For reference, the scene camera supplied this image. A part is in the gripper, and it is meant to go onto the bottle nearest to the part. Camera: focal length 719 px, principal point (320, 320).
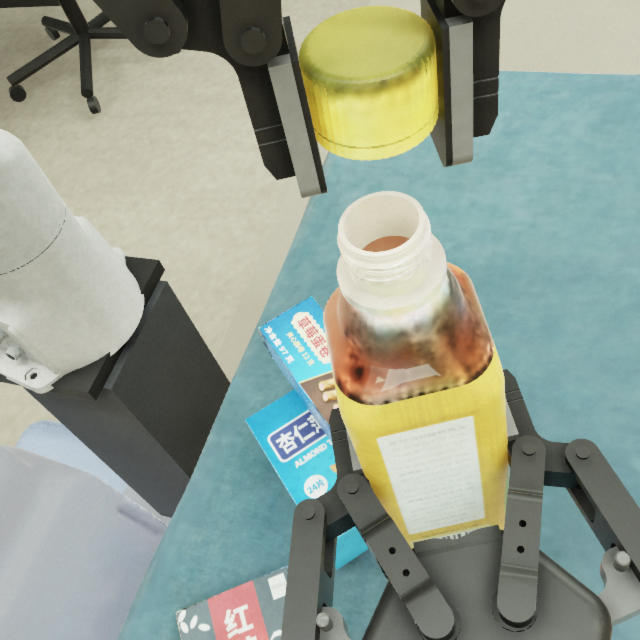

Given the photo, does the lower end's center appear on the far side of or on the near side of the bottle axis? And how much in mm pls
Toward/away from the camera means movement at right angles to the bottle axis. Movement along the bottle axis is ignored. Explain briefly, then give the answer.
Lower end at (374, 118), bottle at (381, 222)
Gap along the axis ≈ 35.2 mm
Pushed straight on, it lands at (393, 218)
Its miss has a component of 1.5 px to the far side
Scale that way ≈ 2.56 px/mm
Offset = 1.5 / 2.56 = 0.6 mm
Final answer: Far side, 0.6 mm
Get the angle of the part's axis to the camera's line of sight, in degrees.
52 degrees
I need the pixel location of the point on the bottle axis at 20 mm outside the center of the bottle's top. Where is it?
(369, 170)
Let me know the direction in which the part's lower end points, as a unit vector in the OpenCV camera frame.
[0.16, 0.58, 0.80]
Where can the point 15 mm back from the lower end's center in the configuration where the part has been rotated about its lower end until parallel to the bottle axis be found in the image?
(364, 66)
